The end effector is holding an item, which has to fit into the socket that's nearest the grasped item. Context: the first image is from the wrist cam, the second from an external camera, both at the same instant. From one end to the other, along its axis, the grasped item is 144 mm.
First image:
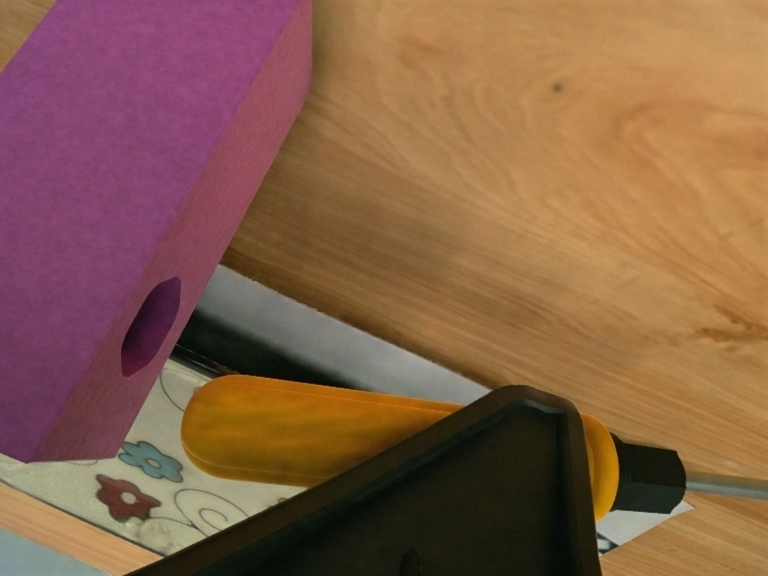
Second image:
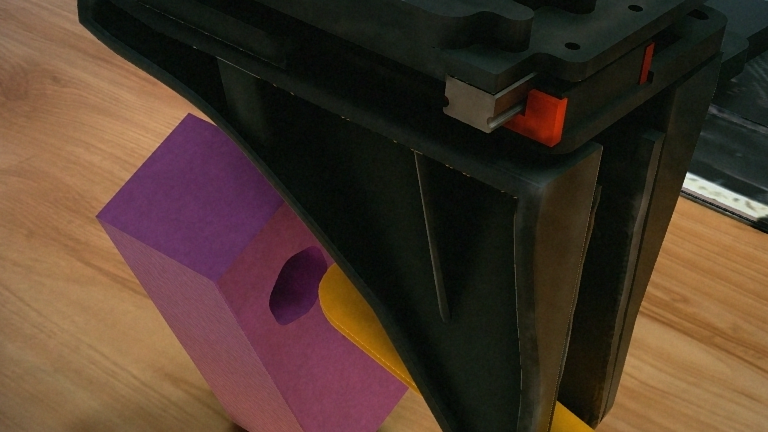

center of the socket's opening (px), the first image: (153, 326)
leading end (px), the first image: (183, 419)
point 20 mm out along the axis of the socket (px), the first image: (260, 370)
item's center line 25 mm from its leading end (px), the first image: (334, 437)
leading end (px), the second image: (329, 272)
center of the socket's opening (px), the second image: (298, 285)
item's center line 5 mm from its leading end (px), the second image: (347, 286)
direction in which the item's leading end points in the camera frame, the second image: [-0.75, -0.57, 0.33]
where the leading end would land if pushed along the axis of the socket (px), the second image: (286, 249)
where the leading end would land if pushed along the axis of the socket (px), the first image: (113, 390)
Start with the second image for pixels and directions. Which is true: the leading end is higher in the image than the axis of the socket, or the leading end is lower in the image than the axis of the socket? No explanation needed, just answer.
higher
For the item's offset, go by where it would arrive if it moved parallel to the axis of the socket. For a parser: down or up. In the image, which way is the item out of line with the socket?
up
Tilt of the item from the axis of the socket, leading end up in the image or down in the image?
up
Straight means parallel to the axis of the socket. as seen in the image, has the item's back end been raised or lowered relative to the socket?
it's been lowered.
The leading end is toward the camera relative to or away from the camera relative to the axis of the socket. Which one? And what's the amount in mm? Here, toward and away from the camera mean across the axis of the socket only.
10.8 mm toward
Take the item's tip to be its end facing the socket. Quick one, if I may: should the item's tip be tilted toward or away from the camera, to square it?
Away
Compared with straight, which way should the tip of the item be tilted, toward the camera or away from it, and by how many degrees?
Away from the camera, 12°
